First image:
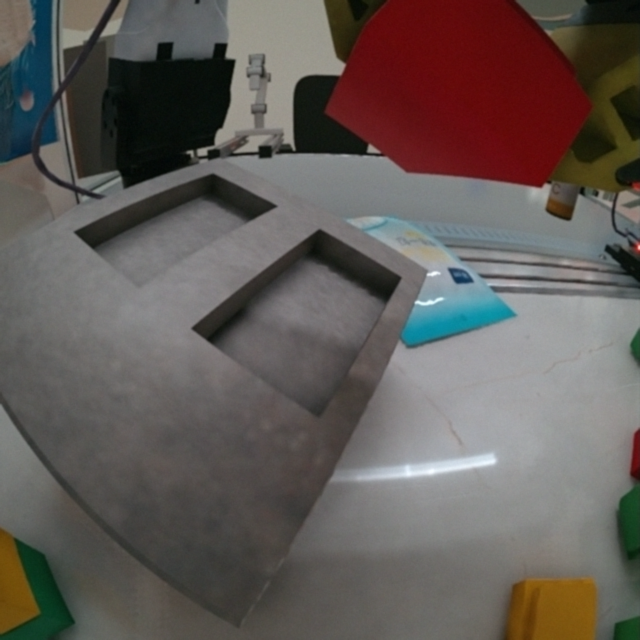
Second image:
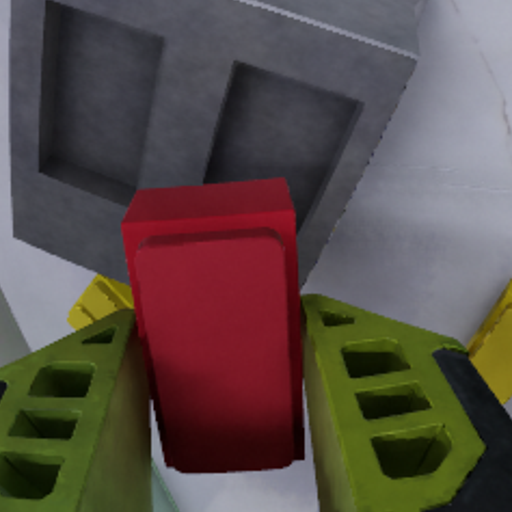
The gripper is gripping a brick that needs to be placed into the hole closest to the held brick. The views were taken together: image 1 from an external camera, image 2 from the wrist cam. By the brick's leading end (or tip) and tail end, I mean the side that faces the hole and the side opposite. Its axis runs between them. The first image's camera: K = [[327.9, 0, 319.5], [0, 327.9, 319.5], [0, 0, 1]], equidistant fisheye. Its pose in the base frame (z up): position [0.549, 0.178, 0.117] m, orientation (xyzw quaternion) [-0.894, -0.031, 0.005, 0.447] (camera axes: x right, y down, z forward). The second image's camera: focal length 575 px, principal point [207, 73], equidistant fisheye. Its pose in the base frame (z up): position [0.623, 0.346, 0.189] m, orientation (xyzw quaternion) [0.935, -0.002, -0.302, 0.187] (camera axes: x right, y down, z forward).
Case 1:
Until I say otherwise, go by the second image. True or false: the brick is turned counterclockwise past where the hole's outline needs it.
True
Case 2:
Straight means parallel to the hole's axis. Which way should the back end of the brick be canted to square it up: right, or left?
It should be canted left.
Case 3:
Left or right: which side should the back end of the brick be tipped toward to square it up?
Left
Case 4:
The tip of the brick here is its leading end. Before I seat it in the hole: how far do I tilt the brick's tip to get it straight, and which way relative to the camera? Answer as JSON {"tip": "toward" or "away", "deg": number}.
{"tip": "toward", "deg": 25}
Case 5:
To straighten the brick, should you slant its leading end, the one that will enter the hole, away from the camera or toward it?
toward
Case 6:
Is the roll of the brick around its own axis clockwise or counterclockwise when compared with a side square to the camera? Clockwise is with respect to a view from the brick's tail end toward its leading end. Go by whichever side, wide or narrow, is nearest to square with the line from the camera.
counterclockwise
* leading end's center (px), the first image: [396, 130]
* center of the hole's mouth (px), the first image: [319, 296]
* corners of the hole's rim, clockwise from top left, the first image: [190, 328], [319, 228], [402, 277], [320, 418]
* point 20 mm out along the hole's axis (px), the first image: [344, 241]
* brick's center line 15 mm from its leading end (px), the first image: [434, 83]
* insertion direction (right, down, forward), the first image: [-0.32, 0.66, 0.69]
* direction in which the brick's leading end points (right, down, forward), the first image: [-0.57, 0.75, 0.33]
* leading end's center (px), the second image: [224, 312]
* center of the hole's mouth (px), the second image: [265, 175]
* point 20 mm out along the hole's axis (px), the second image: [251, 222]
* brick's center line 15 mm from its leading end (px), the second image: [223, 349]
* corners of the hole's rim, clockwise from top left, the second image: [233, 59], [365, 103], [289, 263], [186, 229]
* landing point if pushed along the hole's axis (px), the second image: [266, 175]
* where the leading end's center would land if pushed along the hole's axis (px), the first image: [320, 296]
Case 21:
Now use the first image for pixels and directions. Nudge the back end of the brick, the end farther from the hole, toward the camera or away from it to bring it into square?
Toward the camera
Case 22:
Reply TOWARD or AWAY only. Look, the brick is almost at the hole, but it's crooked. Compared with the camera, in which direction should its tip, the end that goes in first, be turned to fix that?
AWAY
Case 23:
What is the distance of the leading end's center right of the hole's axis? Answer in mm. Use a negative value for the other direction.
0.2
